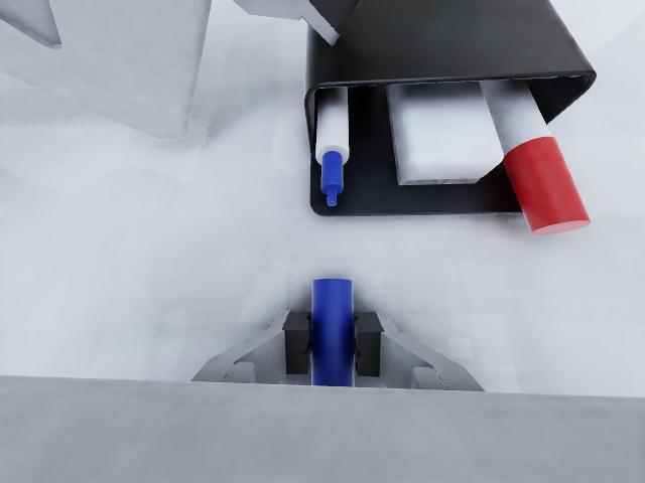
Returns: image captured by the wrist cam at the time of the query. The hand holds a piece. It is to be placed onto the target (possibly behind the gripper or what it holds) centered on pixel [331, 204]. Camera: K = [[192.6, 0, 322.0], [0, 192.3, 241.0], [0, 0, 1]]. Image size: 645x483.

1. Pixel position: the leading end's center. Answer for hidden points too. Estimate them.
(332, 281)
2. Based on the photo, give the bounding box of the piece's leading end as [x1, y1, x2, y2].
[312, 278, 352, 283]
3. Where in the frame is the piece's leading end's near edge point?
(332, 278)
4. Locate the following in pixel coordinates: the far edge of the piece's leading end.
(332, 283)
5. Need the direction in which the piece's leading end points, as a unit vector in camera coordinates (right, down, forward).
[0.01, -0.95, 0.31]
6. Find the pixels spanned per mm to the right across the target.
2.1
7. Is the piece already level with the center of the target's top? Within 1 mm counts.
No
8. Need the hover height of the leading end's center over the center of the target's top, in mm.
36 mm
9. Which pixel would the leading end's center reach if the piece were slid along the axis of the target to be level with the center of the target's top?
(331, 212)
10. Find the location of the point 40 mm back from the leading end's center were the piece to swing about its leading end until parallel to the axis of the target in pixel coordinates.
(333, 381)
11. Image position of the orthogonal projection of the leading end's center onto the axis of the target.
(332, 279)
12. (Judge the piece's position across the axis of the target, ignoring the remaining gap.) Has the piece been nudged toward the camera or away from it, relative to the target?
Away from it
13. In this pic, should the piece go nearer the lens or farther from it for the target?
Nearer
